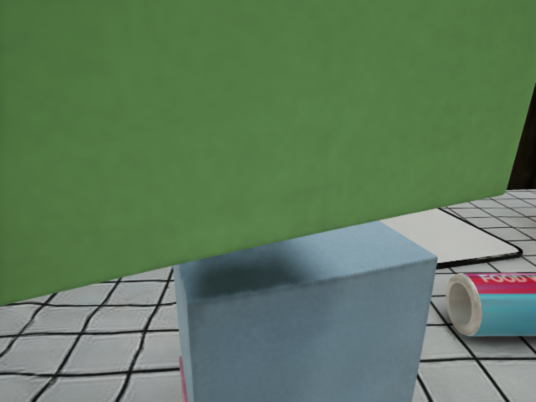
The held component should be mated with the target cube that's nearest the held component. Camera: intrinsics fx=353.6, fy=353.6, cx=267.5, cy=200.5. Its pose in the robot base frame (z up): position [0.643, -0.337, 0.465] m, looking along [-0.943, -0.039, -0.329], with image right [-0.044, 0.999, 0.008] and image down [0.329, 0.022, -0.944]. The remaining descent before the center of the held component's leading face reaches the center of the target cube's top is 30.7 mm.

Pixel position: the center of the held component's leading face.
(219, 160)
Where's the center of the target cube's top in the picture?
(279, 224)
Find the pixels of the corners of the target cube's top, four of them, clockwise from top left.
(164, 201), (323, 185), (443, 256), (184, 305)
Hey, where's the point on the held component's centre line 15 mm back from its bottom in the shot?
(209, 85)
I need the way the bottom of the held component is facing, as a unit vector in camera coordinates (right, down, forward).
[0.05, 0.89, 0.46]
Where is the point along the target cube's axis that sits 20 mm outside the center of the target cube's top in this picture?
(280, 166)
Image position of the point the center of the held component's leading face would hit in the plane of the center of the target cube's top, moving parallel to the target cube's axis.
(224, 288)
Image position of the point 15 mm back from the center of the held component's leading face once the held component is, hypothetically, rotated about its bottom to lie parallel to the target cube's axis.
(216, 84)
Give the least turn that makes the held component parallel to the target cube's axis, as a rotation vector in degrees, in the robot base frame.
[-3, -8, 0]
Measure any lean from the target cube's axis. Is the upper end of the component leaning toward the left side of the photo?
Yes
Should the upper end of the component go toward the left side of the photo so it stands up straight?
No
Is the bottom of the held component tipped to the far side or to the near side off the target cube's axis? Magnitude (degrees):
8° to the far side
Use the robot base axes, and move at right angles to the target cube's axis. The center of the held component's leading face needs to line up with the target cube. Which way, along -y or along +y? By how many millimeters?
12.4 mm +y
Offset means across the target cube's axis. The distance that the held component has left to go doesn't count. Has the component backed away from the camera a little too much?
No
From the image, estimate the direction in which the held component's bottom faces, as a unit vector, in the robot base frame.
[-0.14, 0.06, -0.99]
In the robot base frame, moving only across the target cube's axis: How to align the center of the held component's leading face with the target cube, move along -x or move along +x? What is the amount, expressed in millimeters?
39.8 mm -x
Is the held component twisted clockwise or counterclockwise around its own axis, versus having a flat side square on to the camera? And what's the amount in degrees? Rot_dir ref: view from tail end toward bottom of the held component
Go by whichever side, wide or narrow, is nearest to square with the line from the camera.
8° counterclockwise
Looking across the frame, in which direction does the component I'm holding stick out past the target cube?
To the left.
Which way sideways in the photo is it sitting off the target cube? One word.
left
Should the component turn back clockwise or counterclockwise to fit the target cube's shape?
counterclockwise
